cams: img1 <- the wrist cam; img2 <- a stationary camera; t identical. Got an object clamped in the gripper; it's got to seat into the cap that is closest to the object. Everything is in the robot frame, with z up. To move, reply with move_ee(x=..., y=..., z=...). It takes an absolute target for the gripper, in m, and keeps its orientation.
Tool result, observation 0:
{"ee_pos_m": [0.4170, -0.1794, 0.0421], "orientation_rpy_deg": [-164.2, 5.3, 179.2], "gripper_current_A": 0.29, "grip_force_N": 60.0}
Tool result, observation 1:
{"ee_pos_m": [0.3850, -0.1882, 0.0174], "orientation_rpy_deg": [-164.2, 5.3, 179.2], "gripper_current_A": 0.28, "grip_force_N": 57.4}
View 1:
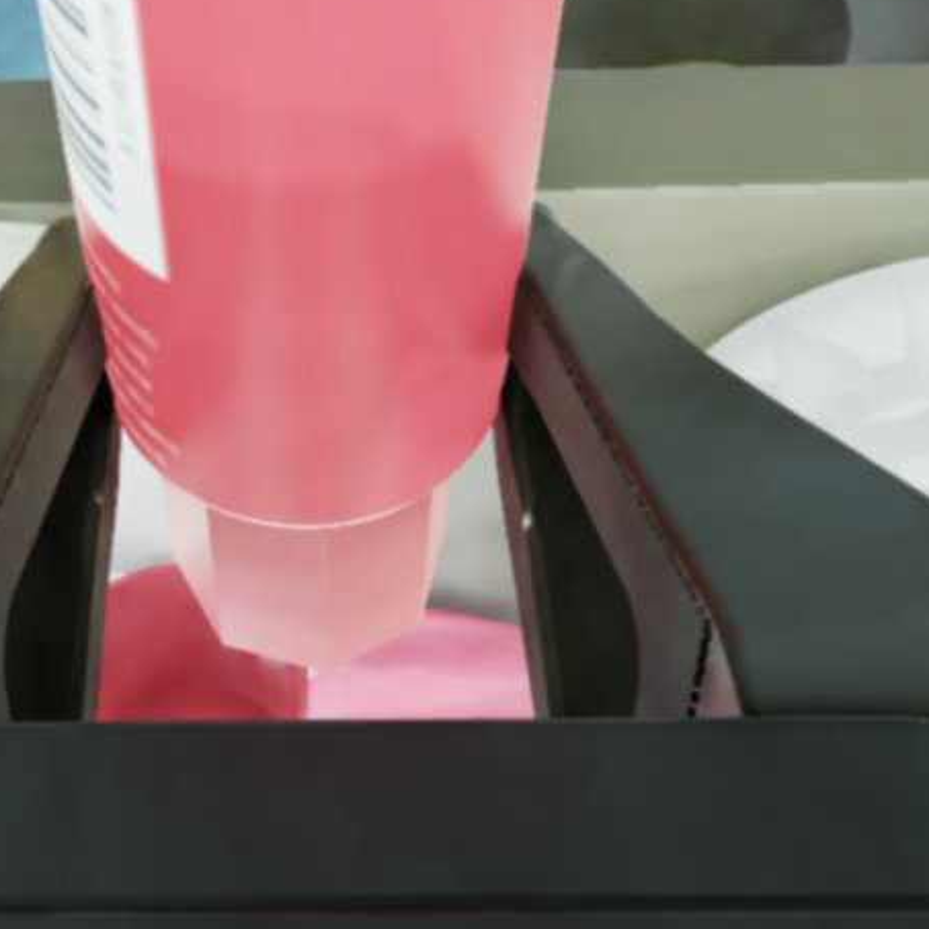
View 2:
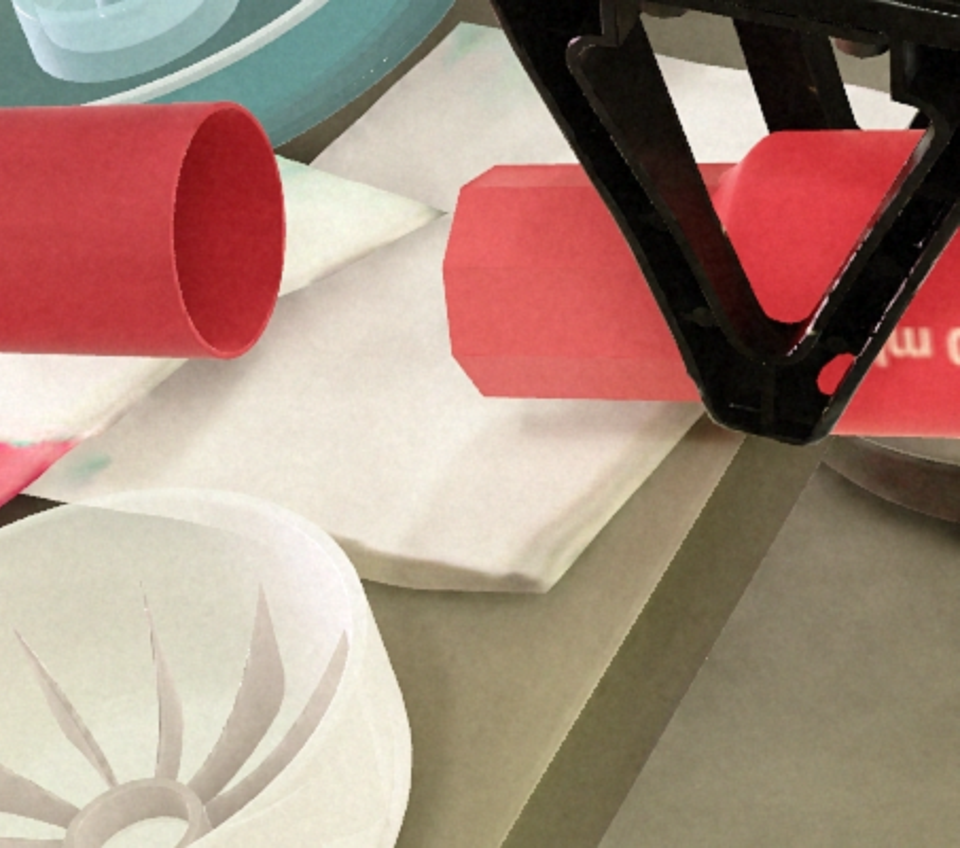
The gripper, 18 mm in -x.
move_ee(x=0.3670, y=-0.1882, z=0.0174)
